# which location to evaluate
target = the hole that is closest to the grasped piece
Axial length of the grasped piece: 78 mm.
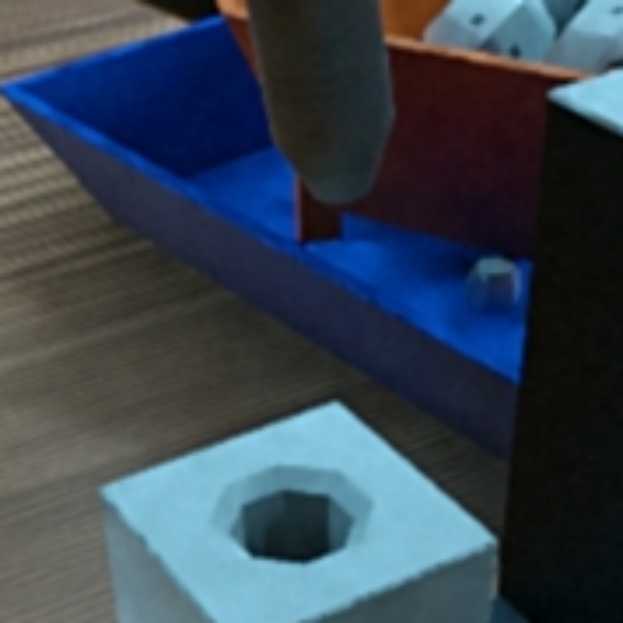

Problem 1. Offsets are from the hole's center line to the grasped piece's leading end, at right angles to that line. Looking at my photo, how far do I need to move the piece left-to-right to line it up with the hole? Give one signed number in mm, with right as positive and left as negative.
-4.1 mm

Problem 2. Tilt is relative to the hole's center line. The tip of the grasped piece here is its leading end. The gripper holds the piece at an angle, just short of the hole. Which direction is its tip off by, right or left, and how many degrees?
Right, 8.2 degrees

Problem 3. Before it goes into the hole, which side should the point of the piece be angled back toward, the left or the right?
It should be angled back toward the left.

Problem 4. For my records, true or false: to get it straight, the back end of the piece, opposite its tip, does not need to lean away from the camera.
False

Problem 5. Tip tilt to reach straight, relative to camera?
11.7° toward the camera.

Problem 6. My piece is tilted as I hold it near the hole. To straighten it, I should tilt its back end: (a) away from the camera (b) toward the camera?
a
